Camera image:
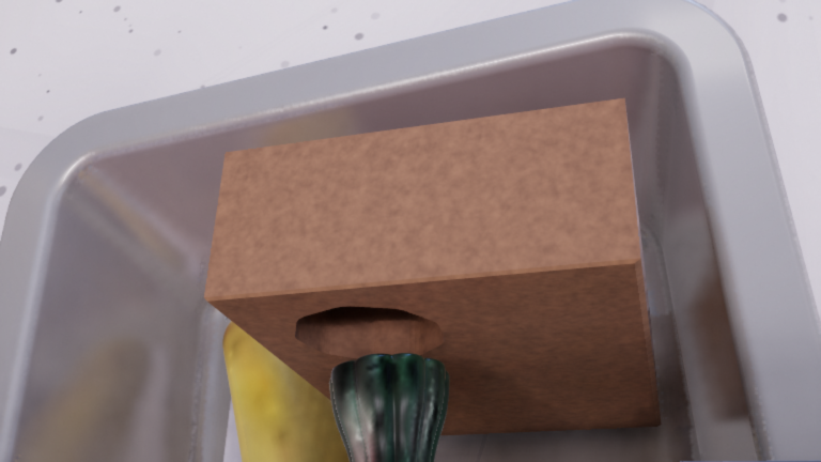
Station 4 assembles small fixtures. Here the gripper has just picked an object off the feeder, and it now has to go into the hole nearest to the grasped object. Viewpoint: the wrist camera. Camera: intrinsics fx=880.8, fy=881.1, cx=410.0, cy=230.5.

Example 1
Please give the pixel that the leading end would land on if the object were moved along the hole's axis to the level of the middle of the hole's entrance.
[391, 340]

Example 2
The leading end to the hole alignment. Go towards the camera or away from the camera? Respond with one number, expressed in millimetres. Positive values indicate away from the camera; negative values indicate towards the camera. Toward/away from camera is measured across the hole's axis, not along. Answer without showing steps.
-2

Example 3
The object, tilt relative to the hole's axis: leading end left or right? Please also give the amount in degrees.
left, 1 degree

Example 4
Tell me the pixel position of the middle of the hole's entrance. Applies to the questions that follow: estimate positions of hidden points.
[369, 335]

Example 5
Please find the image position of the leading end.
[390, 368]

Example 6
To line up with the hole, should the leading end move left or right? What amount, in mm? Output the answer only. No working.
left, 4 mm

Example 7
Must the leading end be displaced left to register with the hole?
yes

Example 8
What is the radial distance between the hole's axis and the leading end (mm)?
5 mm
